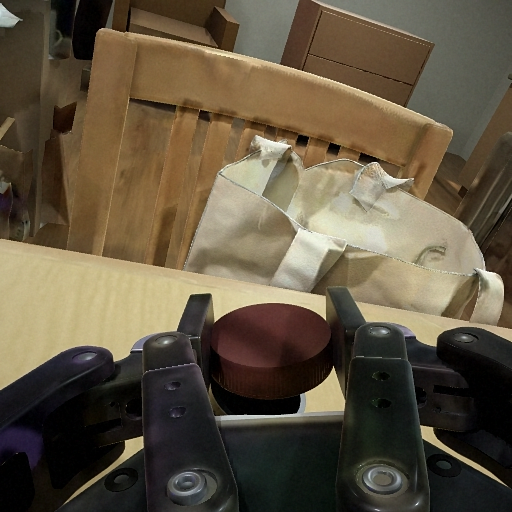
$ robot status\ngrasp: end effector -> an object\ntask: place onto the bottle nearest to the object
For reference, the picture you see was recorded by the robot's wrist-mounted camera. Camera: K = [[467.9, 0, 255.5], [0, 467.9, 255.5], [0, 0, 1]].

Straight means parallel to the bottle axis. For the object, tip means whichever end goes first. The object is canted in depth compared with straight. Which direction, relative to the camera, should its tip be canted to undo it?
Away from the camera
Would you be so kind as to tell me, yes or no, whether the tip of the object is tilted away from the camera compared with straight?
No
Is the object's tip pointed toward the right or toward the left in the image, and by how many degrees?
Toward the right, 22°
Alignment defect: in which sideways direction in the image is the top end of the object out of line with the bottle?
Left
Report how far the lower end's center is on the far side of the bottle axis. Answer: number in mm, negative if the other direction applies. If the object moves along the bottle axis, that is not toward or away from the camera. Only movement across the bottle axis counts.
-0.2
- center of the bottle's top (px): (259, 387)
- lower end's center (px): (270, 358)
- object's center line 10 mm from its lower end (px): (269, 332)
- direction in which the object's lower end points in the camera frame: [0.05, 0.93, 0.37]
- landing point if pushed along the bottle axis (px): (258, 387)
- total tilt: 22 degrees
